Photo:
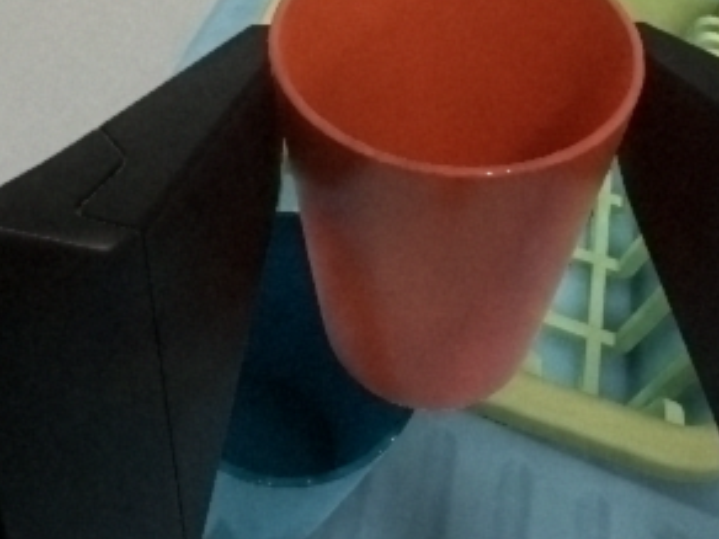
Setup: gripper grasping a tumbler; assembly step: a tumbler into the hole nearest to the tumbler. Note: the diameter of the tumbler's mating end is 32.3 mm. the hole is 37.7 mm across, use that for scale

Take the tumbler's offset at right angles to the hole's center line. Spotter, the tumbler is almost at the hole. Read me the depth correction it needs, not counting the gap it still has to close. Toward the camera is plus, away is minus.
+8.7 mm

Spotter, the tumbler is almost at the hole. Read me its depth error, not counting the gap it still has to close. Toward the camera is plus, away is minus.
-8.7 mm

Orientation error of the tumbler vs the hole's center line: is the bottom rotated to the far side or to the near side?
Near side

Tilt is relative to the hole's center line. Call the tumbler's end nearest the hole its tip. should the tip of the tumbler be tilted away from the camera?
yes

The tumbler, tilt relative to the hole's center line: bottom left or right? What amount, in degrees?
11 degrees right

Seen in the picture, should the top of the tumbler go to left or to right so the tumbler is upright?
right

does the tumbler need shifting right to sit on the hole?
no

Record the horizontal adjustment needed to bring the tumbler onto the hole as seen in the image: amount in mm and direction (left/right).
17.5 mm left

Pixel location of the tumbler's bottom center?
[428, 309]

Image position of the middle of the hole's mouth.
[290, 333]

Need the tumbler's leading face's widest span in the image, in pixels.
214

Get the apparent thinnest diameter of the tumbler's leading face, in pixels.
188

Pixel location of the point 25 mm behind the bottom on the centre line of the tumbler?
[438, 198]

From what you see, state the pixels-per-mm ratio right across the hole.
6.9

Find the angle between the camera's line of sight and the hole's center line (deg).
26

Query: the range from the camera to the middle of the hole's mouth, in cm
14.0 cm

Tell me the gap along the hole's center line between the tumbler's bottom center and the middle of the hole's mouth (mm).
5.4

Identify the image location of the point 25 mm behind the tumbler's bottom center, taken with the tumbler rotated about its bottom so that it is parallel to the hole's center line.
[471, 217]

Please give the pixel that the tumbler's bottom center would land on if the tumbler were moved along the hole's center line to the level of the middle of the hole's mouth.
[420, 326]
